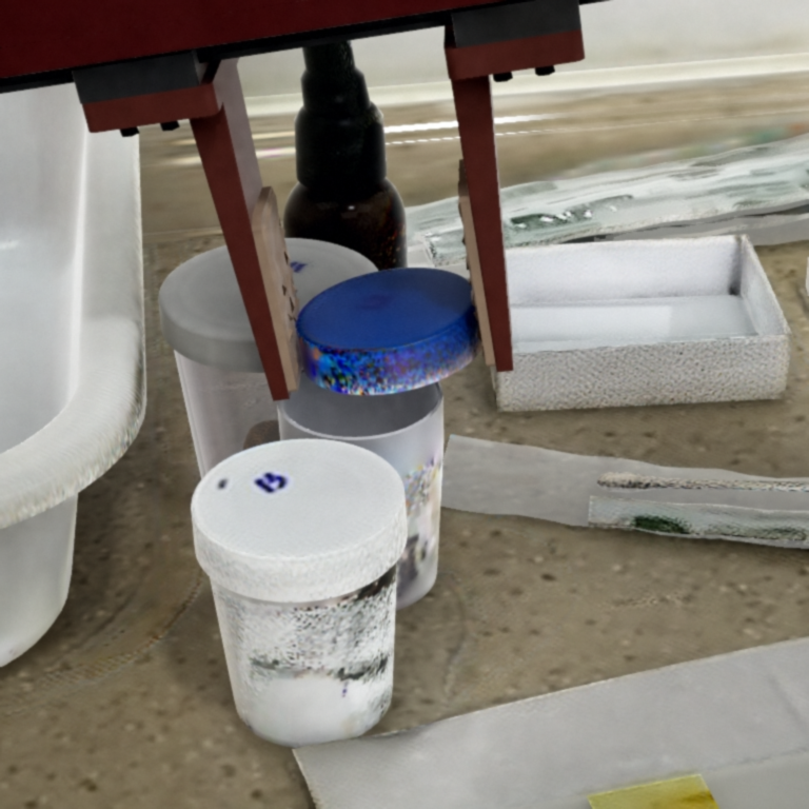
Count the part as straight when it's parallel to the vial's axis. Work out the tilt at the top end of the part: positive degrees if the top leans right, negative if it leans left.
-7°
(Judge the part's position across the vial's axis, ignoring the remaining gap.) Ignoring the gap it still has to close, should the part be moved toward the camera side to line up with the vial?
Yes
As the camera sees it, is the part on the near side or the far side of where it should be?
the far side
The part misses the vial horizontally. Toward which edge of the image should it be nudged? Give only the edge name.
left
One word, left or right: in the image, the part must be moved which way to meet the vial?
left
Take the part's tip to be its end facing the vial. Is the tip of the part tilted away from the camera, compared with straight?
No
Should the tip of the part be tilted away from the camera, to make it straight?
Yes
